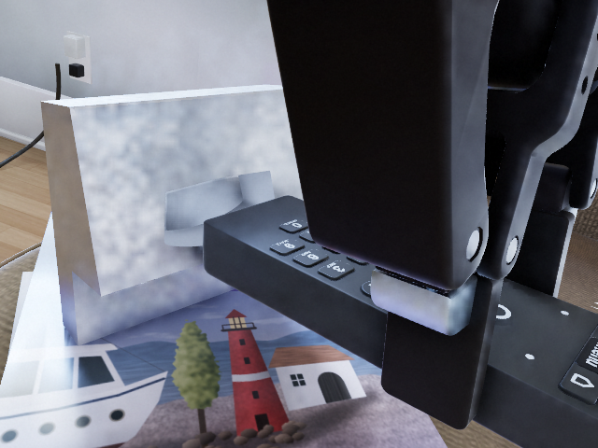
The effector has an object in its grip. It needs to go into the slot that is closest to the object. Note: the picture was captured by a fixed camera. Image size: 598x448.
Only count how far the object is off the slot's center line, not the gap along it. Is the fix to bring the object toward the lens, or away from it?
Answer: Toward the lens, 11 mm.
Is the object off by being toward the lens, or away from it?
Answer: Away from the lens, 11 mm.
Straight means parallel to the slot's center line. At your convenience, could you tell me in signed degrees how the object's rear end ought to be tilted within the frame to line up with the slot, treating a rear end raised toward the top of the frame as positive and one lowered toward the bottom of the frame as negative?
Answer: +2°
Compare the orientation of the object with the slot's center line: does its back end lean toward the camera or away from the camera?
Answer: away
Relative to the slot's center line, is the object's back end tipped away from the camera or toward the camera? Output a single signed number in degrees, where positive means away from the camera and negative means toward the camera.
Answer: 8
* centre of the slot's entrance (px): (223,210)
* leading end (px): (245,232)
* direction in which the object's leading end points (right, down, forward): [-0.74, -0.30, 0.60]
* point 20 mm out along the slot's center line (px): (257,222)
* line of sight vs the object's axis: 48°
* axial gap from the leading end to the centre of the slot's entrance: 4 mm
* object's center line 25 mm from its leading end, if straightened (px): (289,250)
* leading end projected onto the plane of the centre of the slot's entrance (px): (240,230)
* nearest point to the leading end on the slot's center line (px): (229,212)
